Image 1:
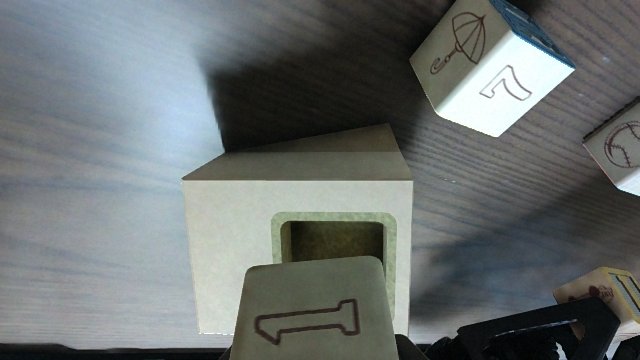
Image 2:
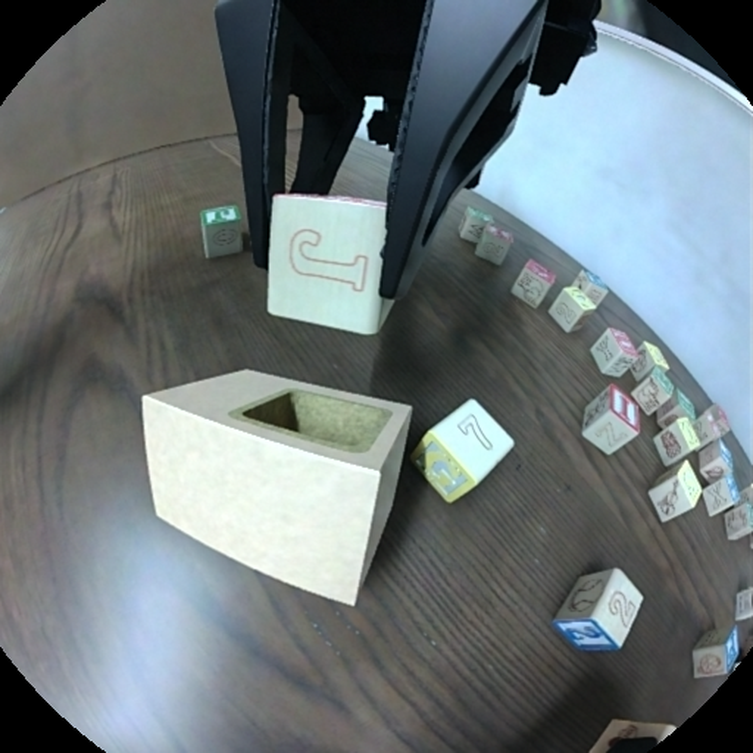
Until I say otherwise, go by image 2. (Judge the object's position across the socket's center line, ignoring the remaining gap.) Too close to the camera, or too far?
Too far.
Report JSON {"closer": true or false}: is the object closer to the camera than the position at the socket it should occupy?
{"closer": false}
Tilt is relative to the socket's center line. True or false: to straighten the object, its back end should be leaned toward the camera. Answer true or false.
false
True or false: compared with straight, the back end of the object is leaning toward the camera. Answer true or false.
true
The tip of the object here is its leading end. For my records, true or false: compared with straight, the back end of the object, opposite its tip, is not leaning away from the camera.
True
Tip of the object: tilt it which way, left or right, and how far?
3° to the left
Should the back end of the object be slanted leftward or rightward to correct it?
It should be slanted rightward.
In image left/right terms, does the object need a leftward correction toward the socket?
Yes
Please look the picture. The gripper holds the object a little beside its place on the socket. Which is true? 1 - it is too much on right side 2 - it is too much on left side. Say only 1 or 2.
1
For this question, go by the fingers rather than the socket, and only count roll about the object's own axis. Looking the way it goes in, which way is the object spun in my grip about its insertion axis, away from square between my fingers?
Counterclockwise
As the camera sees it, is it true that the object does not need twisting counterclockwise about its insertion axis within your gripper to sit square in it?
Yes
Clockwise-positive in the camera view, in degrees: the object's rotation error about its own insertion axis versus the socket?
-5°
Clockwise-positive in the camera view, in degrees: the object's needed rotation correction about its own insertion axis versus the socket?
5°
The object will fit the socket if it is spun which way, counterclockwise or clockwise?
clockwise
